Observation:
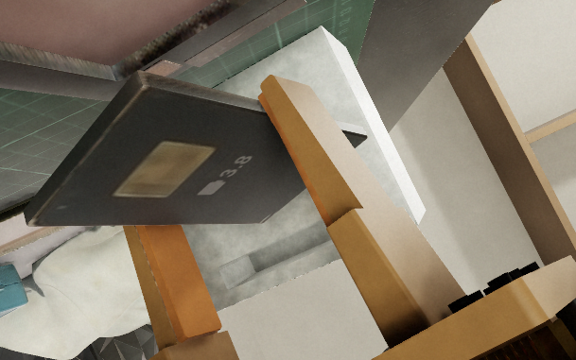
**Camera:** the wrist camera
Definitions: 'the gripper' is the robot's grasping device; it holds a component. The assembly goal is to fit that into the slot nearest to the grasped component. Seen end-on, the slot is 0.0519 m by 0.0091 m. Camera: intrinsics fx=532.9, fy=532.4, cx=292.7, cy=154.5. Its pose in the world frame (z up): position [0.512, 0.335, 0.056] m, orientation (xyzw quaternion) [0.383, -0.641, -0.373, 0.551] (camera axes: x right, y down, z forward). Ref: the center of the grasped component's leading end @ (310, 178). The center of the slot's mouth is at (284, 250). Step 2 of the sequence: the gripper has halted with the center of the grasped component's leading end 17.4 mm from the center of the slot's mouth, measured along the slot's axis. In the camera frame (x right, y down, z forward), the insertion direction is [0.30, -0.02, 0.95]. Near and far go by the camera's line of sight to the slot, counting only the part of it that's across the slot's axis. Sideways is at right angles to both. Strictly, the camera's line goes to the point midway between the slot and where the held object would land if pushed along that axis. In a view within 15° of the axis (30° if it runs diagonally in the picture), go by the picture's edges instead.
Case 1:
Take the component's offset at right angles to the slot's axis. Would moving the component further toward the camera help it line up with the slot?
No

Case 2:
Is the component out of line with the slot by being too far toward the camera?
Yes

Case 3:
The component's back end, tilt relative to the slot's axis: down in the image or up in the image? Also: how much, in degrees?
14.1° up

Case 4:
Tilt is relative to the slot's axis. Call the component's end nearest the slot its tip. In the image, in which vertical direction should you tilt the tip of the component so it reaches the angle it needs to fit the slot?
Up

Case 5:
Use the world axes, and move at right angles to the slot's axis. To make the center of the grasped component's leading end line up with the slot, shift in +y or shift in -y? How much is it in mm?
23 mm +y

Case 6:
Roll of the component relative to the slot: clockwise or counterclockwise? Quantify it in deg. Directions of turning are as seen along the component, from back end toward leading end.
9.1° counterclockwise

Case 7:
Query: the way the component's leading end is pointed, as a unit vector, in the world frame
[-0.84, -0.48, 0.25]

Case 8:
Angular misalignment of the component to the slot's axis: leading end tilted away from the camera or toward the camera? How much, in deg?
17.1° toward

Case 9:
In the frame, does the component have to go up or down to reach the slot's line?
It has to go down in the frame.

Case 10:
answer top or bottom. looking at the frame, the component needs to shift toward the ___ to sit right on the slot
bottom

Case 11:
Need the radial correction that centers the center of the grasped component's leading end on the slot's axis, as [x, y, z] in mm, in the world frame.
[-5.3, 23.4, 17.6]

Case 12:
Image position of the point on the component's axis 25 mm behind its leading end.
(254, 172)

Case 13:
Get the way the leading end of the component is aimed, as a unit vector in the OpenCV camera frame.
[0.62, 0.09, 0.78]

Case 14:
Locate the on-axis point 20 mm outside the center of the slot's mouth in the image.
(264, 263)

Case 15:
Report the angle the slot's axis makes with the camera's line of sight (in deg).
21.2

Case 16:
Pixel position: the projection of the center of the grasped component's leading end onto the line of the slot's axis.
(267, 261)

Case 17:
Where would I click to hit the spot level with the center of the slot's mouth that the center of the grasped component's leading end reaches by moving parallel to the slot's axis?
(323, 175)

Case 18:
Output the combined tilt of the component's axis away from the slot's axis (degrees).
22.0
